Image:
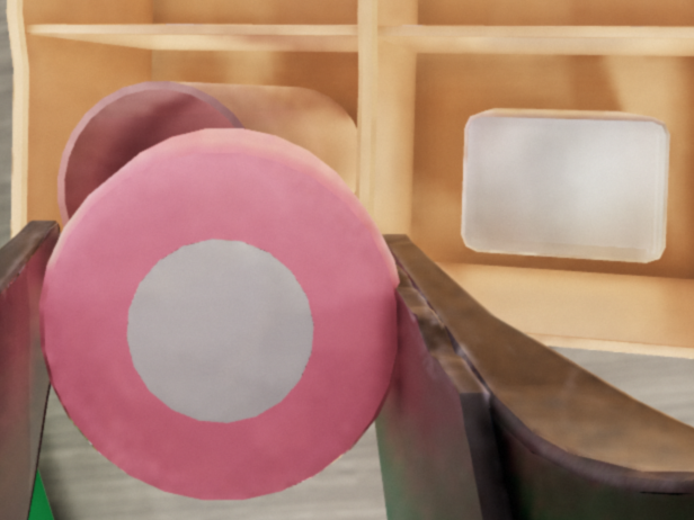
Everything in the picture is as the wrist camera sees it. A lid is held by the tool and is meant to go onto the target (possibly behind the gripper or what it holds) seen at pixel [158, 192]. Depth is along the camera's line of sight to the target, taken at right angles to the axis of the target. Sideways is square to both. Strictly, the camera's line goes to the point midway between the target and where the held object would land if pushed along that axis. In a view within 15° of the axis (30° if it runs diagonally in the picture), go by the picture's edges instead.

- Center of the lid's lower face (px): (226, 283)
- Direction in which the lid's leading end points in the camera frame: [0.02, -0.07, 1.00]

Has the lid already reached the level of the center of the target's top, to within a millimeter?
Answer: No
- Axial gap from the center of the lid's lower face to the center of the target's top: 40 mm
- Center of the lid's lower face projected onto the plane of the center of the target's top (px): (290, 244)

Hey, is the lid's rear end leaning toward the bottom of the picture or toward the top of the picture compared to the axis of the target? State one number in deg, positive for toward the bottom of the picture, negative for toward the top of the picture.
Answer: 8

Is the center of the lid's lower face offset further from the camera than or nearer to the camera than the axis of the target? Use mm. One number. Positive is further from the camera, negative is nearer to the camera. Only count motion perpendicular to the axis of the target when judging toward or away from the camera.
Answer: -20

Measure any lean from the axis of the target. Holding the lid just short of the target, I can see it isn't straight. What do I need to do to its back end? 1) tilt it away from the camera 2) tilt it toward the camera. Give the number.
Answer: 1

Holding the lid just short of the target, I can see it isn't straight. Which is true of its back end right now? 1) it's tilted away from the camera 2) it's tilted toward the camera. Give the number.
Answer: 2
